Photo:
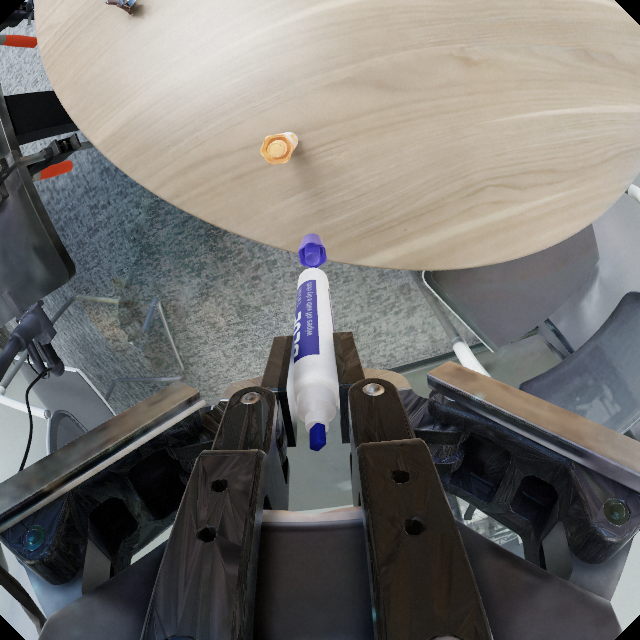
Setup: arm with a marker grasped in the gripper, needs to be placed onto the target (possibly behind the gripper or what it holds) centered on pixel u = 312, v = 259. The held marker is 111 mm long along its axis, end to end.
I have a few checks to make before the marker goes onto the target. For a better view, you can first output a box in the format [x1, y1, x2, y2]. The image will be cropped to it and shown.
[260, 230, 360, 330]
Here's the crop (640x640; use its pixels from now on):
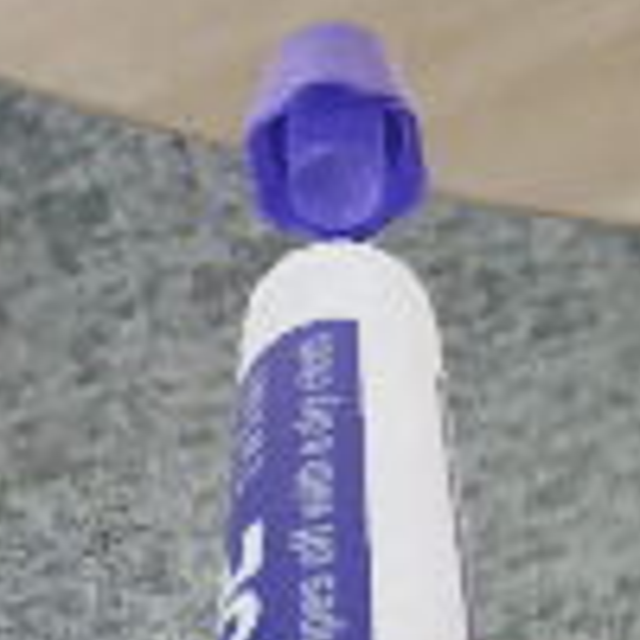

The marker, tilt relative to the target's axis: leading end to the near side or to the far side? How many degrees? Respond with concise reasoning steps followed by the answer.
If it were straight, the marker would be seen about 29° from end-on
It's seen about 24° from end-on
Its rear end leans 29 - 24 = 5° to the near side, so its leading end points to the far side
Final answer: far side, 5°

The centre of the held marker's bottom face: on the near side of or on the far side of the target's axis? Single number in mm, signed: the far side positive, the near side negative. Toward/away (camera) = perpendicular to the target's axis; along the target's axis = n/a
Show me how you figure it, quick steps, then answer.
Leading end at [339, 327], target at [336, 189]
Gap along the axis ≈ 24.8 mm
Pushed straight on, it lands at [335, 209]
Its miss has a component of 20.0 px to the far side
Scale that way ≈ 8.85 px/mm
Offset = 20.0 / 8.85 = 2.3 mm
Final answer: 2.3

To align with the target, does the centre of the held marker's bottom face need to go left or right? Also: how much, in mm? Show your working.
Leading end at [339, 327], target at [336, 189]
Gap along the axis ≈ 24.8 mm
Pushed straight on, it lands at [335, 209]
Its miss has a component of 1.7 px left
Scale that way ≈ 9.86 px/mm
Offset = 1.7 / 9.86 = 0.2 mm
Final answer: right, 0.2 mm
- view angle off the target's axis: 25°
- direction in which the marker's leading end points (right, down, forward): [-0.03, -0.52, 0.85]
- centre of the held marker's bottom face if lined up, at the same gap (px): [340, 305]
